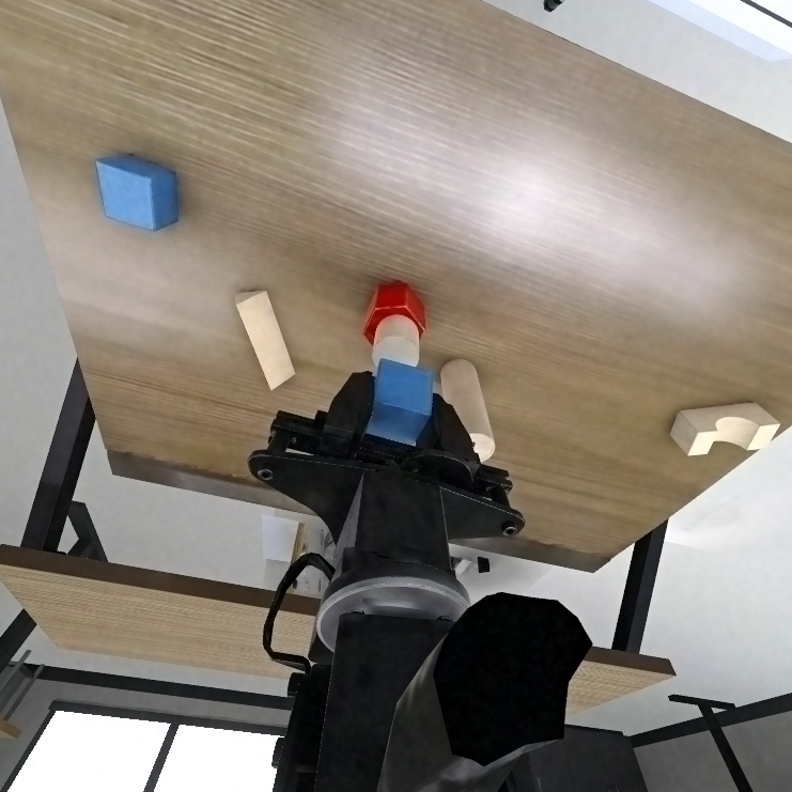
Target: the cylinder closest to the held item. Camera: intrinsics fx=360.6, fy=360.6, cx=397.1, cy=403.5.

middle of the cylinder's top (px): (395, 356)
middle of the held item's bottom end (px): (400, 381)
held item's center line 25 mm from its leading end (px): (394, 418)
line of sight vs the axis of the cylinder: 31 deg
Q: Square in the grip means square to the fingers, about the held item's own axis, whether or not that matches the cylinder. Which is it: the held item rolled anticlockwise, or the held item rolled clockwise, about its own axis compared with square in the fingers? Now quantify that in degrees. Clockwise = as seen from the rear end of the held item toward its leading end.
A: anticlockwise, 1 deg
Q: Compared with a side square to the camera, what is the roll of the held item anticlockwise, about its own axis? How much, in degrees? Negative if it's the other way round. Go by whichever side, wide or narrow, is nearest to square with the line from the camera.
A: -10
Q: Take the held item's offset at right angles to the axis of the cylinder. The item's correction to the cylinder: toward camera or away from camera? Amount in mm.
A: Away from camera, 5 mm.
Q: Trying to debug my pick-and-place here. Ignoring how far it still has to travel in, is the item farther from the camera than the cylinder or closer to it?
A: Closer
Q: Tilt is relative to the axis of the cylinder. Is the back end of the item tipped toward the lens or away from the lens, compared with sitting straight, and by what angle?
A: Away from the lens, 13°
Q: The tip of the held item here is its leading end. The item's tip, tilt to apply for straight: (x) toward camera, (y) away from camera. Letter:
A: y
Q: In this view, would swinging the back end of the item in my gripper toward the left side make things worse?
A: Yes
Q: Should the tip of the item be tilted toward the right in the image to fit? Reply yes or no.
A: no
